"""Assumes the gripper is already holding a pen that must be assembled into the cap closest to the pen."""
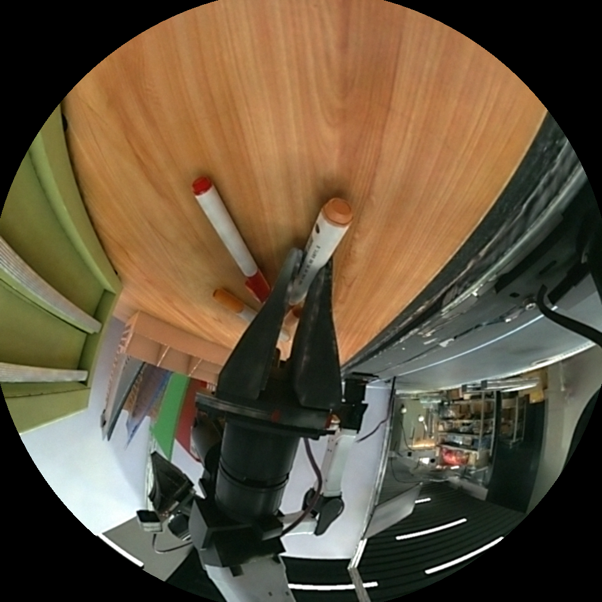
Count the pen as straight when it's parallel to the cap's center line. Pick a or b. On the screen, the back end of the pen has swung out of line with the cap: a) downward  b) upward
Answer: a

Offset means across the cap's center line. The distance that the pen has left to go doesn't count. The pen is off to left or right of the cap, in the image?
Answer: Left

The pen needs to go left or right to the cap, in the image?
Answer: Right

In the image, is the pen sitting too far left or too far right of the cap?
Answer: Left

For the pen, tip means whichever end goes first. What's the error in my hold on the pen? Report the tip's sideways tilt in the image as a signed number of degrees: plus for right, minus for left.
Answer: 7°

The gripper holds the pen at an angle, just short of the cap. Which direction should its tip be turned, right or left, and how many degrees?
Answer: Left, 7 degrees

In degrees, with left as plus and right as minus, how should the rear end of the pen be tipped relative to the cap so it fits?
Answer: -7°

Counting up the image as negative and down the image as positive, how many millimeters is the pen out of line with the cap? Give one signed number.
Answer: -2.4 mm

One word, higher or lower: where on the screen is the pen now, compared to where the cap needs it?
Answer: higher

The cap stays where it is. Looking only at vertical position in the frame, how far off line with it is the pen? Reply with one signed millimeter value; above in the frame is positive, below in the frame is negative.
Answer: +2.4 mm
